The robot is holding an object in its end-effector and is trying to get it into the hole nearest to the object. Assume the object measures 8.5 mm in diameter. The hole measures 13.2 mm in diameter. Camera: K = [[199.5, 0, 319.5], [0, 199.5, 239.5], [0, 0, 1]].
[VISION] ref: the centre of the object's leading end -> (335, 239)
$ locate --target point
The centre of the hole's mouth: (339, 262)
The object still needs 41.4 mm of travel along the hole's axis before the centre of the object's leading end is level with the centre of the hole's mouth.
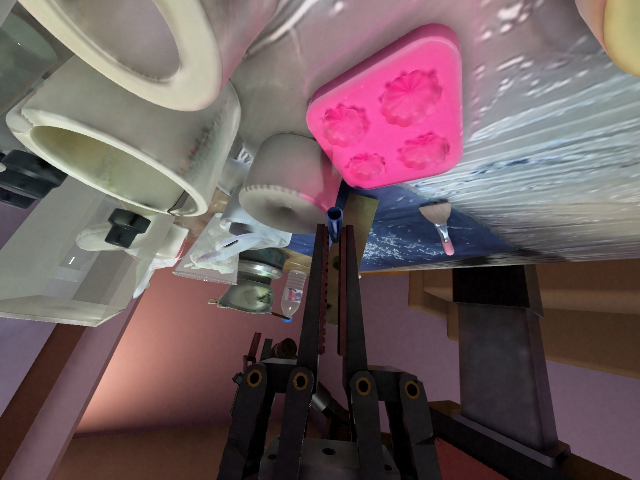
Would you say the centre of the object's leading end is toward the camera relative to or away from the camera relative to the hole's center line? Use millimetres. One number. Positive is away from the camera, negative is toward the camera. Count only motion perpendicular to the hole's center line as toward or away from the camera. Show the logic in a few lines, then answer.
Leading end at (335, 239), hole at (339, 262)
Gap along the axis ≈ 41.4 mm
Pushed straight in, it lands at (334, 256)
Its miss has a component of 6.2 px away from the camera
Scale that way ≈ 1.08 px/mm
Offset = 6.2 / 1.08 = 5.7 mm
Final answer: +5.7
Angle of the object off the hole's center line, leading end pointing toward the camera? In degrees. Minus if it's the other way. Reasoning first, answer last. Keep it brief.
If it were straight, the object would be seen about 21° from end-on
It's seen about 19° from end-on
Its back end leans 21 - 19 = 2° toward the camera, so its leading end points away from the camera
Final answer: -2
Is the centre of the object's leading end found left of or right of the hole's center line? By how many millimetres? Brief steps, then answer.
Leading end at (335, 239), hole at (339, 262)
Gap along the axis ≈ 41.4 mm
Pushed straight in, it lands at (334, 256)
Its miss has a component of 5.1 px left
Scale that way ≈ 1.12 px/mm
Offset = 5.1 / 1.12 = 4.6 mm
Final answer: 4.6 mm left
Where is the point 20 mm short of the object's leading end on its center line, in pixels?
(335, 228)
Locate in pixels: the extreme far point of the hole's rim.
(339, 255)
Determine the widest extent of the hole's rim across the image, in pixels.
15
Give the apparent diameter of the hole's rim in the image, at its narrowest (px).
14
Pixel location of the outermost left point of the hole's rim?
(331, 261)
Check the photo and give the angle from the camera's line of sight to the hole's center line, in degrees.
15
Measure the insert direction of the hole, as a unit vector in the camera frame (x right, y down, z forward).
[0.06, 0.36, 0.93]
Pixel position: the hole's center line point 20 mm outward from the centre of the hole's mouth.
(340, 256)
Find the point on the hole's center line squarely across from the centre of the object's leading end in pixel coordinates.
(341, 247)
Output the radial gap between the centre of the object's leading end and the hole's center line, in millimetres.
7.3
